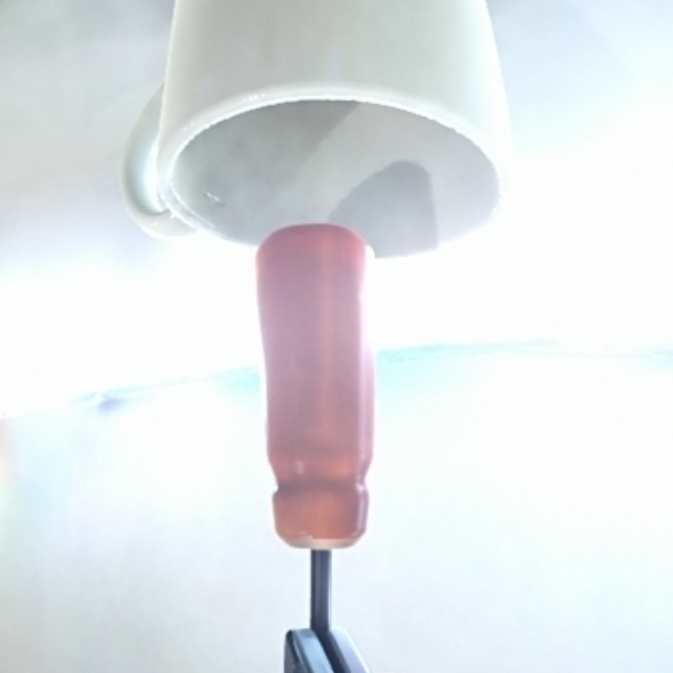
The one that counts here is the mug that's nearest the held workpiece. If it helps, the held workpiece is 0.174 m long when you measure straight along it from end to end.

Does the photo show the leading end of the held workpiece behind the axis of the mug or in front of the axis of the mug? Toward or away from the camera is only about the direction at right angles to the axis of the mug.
behind
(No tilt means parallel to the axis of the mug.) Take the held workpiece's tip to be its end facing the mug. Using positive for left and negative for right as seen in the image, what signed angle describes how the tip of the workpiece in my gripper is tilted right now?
4°
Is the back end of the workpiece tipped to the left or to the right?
right
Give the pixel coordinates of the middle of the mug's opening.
(336, 196)
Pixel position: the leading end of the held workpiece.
(312, 243)
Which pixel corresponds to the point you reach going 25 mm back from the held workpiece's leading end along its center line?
(316, 324)
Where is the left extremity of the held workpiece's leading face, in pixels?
(258, 245)
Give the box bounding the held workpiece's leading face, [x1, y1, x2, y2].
[258, 220, 366, 262]
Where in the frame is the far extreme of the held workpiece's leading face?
(313, 263)
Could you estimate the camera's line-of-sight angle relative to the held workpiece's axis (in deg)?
66
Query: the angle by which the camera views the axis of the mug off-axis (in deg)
61
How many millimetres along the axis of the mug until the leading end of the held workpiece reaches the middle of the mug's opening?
5 mm
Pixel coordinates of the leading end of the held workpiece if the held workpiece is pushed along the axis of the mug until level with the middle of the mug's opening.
(312, 228)
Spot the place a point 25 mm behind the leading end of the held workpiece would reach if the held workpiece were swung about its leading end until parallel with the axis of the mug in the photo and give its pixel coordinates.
(310, 324)
